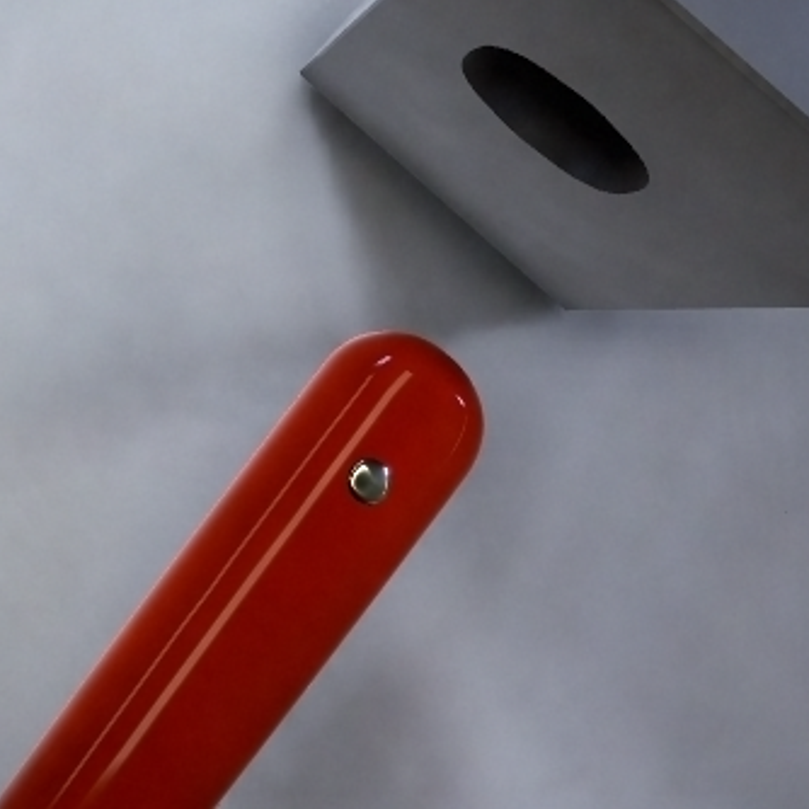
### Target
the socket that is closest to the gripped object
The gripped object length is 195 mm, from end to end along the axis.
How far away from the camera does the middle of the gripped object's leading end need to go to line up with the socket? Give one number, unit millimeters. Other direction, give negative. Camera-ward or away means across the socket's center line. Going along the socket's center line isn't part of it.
-3.6

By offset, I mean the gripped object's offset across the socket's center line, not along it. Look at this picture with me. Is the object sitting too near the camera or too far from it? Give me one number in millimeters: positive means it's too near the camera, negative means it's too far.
-3.6 mm

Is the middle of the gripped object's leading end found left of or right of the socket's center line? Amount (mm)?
Right, 6.4 mm

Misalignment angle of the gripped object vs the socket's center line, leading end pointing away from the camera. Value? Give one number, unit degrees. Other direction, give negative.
0

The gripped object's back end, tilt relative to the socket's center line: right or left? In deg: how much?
Right, 1 deg
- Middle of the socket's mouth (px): (552, 121)
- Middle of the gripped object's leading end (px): (443, 352)
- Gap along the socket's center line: 28.7 mm
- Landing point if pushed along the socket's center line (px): (590, 163)
